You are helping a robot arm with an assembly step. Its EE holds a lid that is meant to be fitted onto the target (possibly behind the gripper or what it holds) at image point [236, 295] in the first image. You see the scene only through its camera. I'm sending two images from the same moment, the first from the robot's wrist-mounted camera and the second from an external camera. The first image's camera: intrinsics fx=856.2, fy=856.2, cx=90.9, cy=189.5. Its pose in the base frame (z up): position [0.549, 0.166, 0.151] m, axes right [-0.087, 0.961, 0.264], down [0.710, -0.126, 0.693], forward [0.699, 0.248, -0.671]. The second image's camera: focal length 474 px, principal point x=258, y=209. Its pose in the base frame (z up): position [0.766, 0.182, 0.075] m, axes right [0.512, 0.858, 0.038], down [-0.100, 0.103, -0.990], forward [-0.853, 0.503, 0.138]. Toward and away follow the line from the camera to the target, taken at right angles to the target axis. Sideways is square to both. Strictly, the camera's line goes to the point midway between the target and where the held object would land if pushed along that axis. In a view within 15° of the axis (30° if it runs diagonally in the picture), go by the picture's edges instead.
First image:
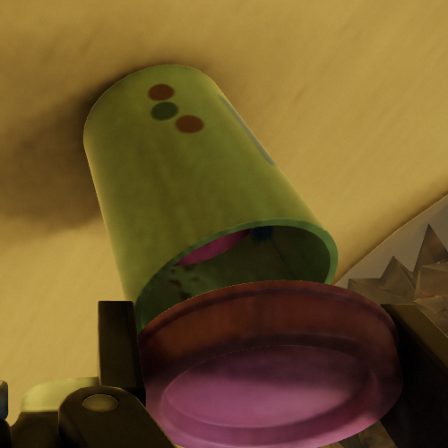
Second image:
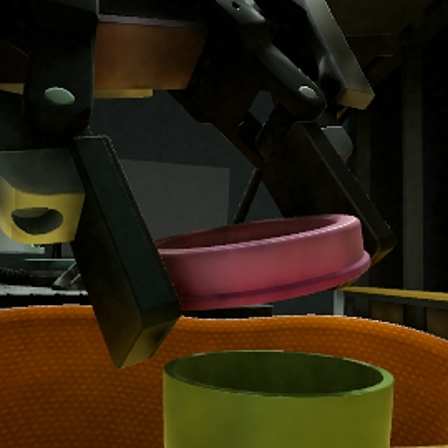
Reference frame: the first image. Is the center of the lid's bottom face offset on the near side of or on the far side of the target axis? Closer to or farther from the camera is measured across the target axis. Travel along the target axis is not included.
Near side
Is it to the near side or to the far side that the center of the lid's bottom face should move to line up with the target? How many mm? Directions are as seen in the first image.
Far side, 6.3 mm
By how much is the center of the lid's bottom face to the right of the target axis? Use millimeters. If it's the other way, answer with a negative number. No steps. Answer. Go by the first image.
-0.9
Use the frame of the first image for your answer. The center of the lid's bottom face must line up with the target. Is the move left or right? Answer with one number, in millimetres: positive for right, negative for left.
0.9
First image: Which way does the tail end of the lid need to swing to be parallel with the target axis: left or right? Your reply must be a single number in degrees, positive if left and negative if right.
-15
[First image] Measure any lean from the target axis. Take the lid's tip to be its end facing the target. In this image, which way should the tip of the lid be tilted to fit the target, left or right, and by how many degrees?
Left, 15 degrees
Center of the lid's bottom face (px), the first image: x=260, y=355
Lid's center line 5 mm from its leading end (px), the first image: x=264, y=380
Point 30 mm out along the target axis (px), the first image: x=299, y=423
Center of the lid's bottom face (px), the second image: x=252, y=275
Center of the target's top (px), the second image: x=277, y=367
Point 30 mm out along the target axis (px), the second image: x=282, y=218
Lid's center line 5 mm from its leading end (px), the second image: x=248, y=252
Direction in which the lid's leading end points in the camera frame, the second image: [0.14, 0.99, 0.05]
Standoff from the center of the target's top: 18.0 mm
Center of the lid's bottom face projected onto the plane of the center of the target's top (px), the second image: x=248, y=364
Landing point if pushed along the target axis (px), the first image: x=225, y=281
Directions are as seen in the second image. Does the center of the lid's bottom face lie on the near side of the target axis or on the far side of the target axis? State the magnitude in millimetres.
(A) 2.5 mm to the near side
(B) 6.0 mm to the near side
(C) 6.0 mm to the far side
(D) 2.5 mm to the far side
D
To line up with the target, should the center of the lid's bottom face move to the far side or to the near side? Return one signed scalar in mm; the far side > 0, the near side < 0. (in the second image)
-2.5
